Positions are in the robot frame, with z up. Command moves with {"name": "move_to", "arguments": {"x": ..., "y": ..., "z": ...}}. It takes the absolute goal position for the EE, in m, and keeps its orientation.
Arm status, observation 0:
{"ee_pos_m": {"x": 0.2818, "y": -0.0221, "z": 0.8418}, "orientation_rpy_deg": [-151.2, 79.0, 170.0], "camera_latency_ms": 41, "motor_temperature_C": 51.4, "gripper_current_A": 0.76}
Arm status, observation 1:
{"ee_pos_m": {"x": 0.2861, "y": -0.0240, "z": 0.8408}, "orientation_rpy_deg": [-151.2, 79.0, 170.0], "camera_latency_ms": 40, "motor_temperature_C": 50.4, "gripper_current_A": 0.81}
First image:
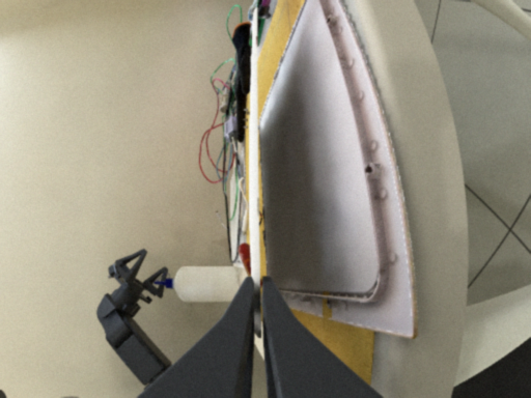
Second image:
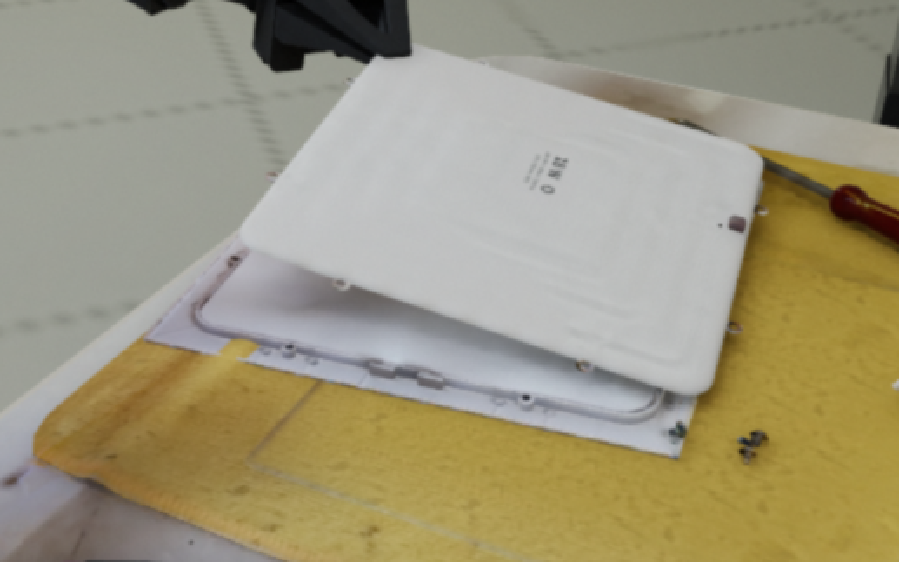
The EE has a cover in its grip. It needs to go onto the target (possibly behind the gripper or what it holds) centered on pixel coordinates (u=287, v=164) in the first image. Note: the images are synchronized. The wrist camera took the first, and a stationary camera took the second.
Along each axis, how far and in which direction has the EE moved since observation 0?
{"x": 0.0043, "y": -0.0019, "z": -0.0010}
